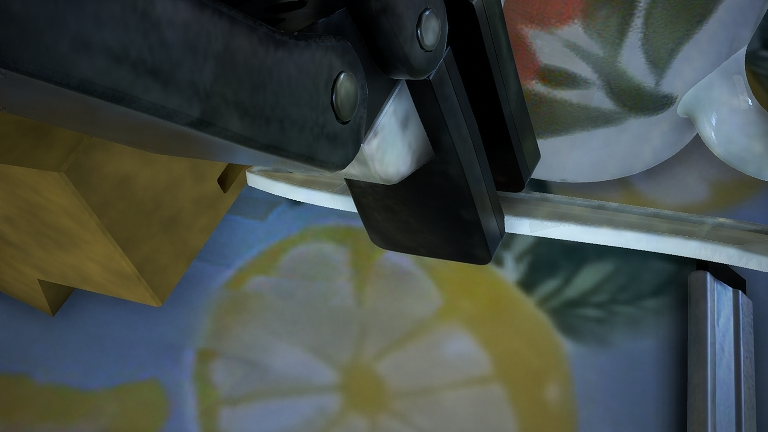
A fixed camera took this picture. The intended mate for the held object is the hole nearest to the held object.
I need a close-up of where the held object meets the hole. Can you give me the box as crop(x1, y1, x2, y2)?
crop(160, 100, 380, 320)
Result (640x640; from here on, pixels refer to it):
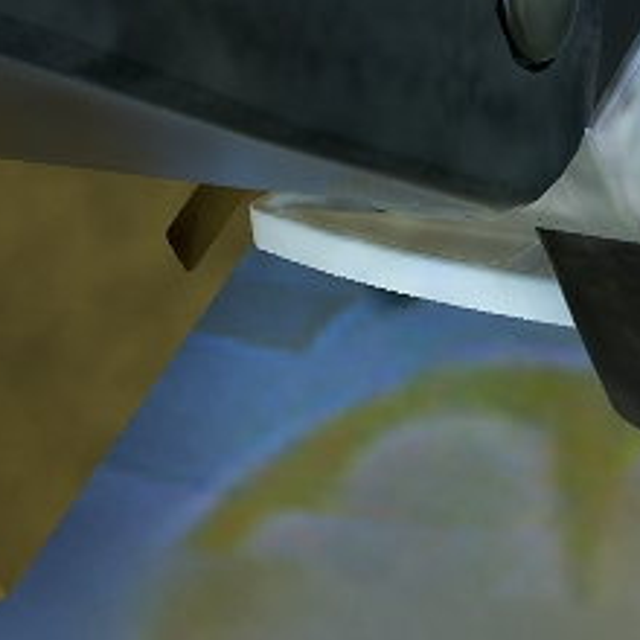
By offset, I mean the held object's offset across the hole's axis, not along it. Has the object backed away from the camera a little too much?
Yes
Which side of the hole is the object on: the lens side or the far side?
the far side
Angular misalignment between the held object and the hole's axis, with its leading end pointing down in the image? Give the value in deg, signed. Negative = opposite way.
0
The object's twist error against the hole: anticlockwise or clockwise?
The twist error is clockwise.
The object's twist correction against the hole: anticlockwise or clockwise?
The twist correction is anticlockwise.
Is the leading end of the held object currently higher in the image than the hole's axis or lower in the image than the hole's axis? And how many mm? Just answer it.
1 mm lower
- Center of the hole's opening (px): (223, 188)
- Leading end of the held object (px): (258, 217)
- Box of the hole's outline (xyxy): [163, 103, 280, 276]
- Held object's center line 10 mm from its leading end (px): (387, 235)
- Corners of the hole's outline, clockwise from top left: (256, 103), (280, 146), (189, 276), (163, 234)
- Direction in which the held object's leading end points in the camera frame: [-0.85, -0.13, 0.51]
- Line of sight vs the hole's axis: 51 degrees
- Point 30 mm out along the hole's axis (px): (631, 242)
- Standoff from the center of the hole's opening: 2 mm
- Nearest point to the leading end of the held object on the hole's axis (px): (251, 192)
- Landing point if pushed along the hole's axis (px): (231, 214)
